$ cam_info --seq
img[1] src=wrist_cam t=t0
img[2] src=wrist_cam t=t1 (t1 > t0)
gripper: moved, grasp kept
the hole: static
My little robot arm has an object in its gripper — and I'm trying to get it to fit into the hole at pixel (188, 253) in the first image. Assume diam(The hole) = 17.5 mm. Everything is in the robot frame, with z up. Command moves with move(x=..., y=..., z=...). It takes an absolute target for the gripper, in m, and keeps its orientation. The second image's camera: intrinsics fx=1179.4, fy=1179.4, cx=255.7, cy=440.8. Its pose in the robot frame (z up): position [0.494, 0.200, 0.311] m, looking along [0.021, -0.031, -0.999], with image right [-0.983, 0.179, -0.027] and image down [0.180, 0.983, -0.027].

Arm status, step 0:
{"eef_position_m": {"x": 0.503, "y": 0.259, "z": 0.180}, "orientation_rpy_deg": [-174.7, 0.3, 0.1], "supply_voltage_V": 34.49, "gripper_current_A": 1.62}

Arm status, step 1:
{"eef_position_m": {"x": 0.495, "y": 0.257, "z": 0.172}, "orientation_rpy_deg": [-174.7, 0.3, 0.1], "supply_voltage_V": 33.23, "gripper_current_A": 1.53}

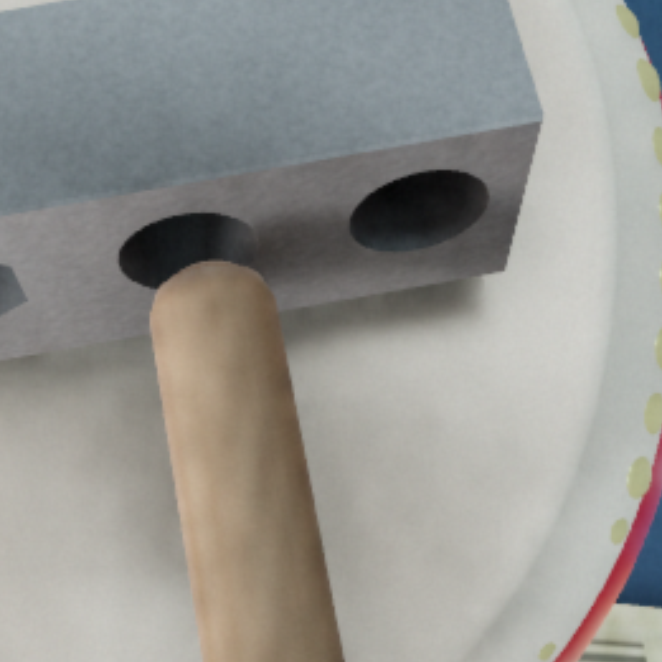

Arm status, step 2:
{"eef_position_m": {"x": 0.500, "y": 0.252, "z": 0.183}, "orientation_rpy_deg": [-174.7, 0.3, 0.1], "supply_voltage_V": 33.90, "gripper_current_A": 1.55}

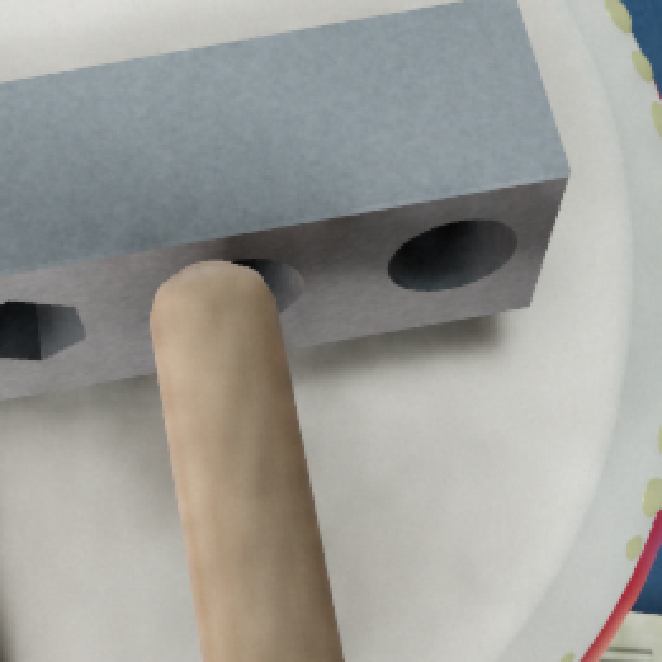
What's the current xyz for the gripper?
{"x": 0.500, "y": 0.252, "z": 0.183}
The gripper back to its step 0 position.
move(x=0.503, y=0.259, z=0.180)
